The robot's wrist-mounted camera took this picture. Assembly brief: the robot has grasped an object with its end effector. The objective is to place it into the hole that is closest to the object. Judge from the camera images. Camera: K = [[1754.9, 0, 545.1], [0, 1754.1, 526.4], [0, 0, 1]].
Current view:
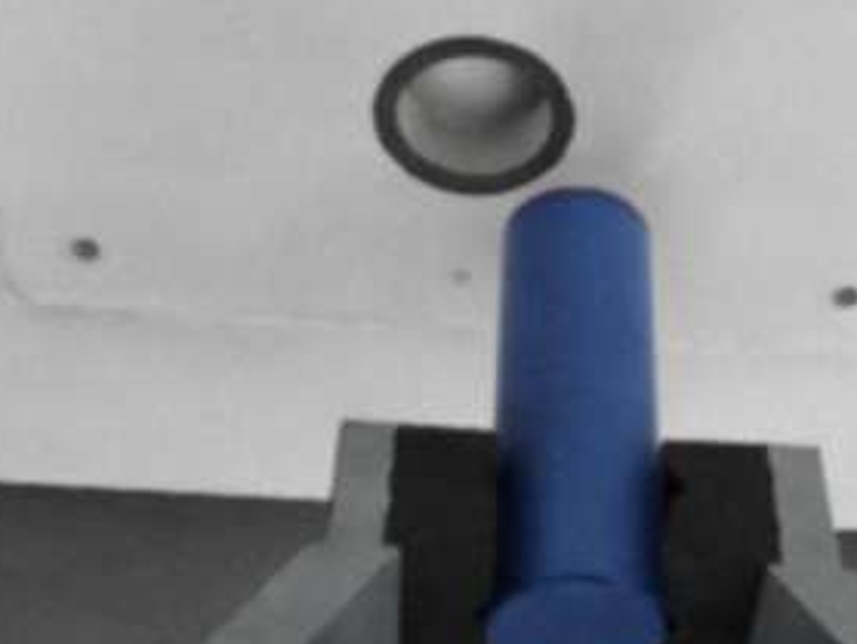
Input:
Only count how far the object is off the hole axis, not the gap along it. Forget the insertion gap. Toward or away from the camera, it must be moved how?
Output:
Toward the camera
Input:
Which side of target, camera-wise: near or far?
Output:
Far.
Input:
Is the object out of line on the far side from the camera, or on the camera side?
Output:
On the far side from the camera, 5.5 mm.
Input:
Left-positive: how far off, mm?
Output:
-11.3 mm
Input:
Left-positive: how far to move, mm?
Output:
11.3 mm
